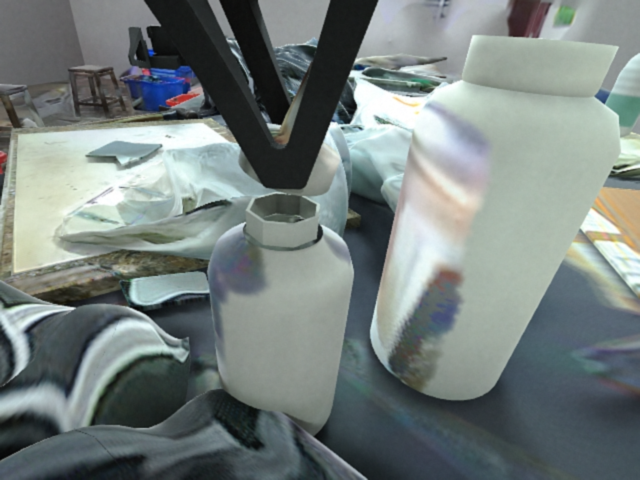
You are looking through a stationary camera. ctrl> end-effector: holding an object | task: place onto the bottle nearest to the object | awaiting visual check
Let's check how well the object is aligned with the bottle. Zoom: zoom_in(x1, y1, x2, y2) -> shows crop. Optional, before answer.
zoom_in(230, 130, 360, 260)
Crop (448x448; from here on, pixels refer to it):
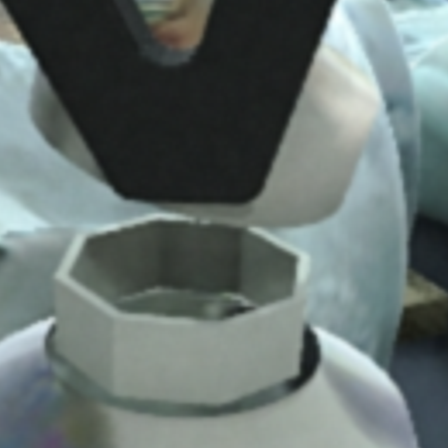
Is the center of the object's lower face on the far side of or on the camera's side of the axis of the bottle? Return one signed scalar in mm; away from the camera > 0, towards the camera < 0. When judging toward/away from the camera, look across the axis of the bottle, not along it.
+1
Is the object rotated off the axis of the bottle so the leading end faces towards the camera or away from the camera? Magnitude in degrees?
away, 2.5°
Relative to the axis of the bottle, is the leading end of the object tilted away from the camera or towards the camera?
away
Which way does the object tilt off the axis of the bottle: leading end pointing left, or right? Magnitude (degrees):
left, 14.2°
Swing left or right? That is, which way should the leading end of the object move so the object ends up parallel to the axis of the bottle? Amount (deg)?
right, 14.2°
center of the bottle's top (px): [186, 265]
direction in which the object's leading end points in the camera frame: [-0.32, 0.80, 0.51]
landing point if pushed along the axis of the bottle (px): [187, 263]
